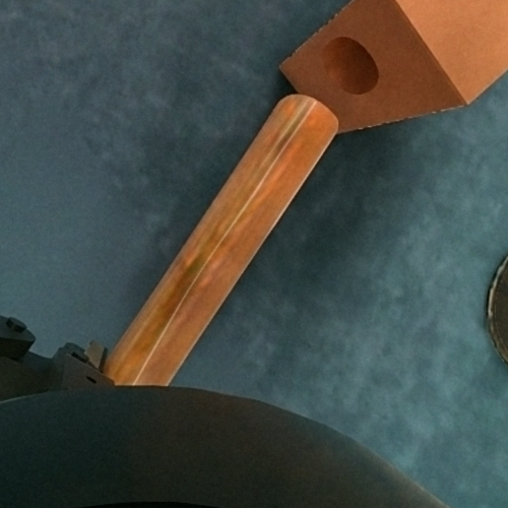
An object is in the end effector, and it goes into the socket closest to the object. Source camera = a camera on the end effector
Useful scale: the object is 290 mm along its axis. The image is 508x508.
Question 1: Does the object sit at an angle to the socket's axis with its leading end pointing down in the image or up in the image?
up
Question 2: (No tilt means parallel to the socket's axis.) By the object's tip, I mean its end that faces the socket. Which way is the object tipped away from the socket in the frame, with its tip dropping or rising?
rising
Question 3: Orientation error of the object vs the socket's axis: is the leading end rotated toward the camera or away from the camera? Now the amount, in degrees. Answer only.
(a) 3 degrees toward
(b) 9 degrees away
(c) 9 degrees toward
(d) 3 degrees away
d
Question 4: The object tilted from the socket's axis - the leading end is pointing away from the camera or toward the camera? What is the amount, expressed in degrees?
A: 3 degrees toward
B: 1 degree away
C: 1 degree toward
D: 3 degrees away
D
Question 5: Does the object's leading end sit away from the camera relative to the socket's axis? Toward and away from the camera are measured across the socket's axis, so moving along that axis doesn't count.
no
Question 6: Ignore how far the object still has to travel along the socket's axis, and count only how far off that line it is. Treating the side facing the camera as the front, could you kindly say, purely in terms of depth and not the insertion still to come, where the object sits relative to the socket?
In front of it
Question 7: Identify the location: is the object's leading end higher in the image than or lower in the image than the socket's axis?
lower
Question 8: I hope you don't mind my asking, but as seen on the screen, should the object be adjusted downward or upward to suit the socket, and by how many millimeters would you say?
Upward, 3 mm
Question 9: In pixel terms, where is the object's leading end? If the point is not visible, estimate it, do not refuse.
(308, 114)
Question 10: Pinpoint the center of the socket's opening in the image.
(348, 67)
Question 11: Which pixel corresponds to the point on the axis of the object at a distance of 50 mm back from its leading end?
(228, 235)
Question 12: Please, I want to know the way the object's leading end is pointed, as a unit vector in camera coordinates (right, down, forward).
[0.55, -0.83, 0.07]
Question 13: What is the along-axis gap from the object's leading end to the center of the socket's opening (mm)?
24 mm
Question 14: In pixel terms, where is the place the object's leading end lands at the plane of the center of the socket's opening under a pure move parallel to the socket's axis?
(359, 69)
